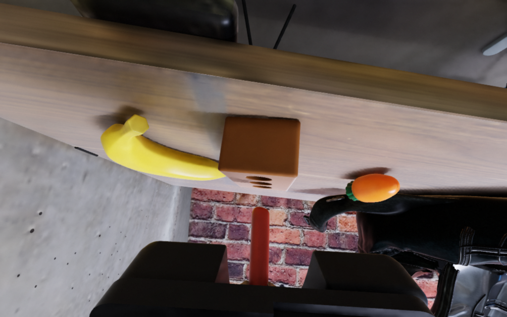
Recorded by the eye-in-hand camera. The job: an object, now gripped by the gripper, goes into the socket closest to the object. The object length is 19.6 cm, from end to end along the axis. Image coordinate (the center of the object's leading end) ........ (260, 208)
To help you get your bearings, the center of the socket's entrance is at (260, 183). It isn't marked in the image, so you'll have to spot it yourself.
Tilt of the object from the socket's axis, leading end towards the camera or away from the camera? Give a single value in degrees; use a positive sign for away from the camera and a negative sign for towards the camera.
29
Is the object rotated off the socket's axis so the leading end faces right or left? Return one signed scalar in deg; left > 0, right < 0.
-1
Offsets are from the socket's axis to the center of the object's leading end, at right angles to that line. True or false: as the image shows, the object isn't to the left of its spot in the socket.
True
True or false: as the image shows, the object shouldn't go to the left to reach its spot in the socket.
False
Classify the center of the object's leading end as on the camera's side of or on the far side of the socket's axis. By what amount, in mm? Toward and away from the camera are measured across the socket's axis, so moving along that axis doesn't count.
Unclear from this view: somewhere between 9.0 mm to the camera's side and 18.0 mm to the far side. I'd look again from closer, or from another side.
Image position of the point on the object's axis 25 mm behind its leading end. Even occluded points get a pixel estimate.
(257, 237)
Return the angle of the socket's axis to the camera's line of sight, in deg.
82
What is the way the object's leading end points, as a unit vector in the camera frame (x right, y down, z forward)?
[0.13, -0.72, 0.68]
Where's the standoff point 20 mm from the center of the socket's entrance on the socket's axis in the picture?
(258, 206)
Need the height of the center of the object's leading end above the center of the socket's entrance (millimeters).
22.0
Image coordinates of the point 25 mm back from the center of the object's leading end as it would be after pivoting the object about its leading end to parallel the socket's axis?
(257, 239)
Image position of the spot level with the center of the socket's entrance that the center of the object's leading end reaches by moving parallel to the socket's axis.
(263, 183)
